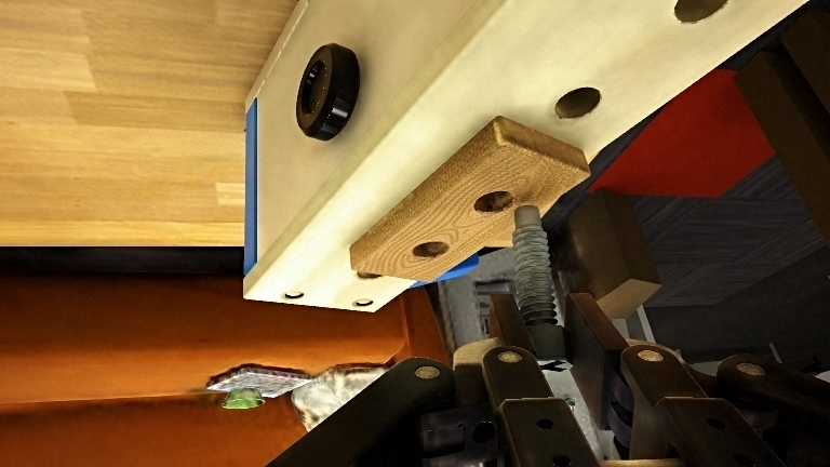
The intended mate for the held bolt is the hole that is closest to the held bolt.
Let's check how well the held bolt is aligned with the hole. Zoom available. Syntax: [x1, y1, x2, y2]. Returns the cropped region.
[430, 150, 600, 320]
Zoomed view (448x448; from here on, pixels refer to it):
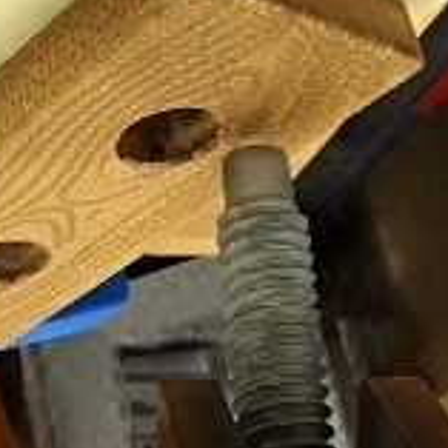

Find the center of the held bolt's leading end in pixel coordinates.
(254, 158)

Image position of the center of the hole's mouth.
(169, 138)

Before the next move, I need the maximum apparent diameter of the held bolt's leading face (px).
68

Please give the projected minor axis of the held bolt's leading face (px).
32

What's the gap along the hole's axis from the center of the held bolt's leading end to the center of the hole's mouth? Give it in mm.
4.4 mm

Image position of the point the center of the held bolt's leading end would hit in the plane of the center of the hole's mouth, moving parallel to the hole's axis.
(246, 129)

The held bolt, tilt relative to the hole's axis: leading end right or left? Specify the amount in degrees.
8° right

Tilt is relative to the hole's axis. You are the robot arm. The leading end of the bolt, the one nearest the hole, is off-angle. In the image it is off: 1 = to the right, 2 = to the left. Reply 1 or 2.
1

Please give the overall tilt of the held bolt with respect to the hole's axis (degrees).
8
